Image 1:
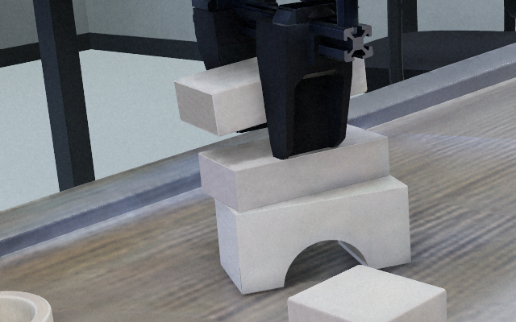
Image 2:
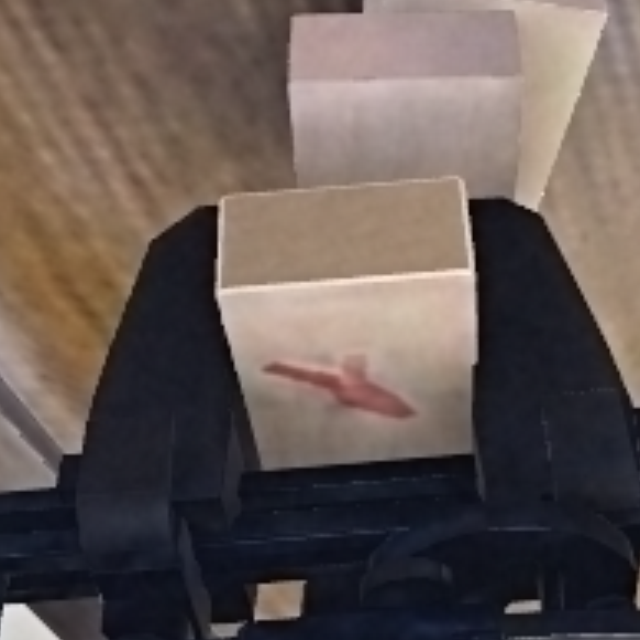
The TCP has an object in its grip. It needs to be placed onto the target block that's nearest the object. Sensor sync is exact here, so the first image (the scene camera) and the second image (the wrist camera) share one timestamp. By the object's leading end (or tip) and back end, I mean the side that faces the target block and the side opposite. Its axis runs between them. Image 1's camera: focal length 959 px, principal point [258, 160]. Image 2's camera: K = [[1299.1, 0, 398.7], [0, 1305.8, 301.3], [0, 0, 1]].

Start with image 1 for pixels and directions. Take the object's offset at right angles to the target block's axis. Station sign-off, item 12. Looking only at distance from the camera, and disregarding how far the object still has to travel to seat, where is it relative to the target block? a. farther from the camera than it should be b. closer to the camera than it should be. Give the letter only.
a
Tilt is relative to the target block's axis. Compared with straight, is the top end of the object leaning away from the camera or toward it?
Toward
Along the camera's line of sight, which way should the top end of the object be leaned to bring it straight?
Away from the camera
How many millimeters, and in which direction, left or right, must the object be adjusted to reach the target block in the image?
5.6 mm, right
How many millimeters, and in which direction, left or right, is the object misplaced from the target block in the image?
5.6 mm, left
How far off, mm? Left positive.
5.6 mm
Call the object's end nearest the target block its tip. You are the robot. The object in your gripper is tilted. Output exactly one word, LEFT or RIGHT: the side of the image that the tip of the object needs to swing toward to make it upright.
LEFT
